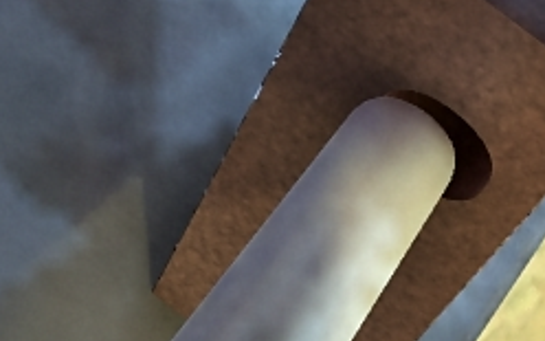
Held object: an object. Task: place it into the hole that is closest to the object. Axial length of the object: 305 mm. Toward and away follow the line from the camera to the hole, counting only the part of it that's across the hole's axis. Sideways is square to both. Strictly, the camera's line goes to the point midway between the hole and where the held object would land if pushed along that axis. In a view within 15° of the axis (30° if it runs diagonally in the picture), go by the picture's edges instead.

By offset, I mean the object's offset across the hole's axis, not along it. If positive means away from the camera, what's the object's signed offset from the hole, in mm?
-1.5 mm
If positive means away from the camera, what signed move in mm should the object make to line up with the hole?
+1.5 mm
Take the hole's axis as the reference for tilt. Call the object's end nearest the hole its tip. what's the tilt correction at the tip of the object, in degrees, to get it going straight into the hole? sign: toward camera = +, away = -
+9°
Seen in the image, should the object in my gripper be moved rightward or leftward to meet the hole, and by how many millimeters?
Rightward, 2.3 mm
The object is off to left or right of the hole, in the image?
Left
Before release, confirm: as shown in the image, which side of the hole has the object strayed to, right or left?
Left
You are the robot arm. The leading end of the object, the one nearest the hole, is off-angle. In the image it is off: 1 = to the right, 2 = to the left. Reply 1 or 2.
2
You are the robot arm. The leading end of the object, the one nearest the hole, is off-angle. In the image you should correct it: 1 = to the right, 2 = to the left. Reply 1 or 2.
1
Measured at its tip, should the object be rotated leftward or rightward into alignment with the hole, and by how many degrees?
Rightward, 3°
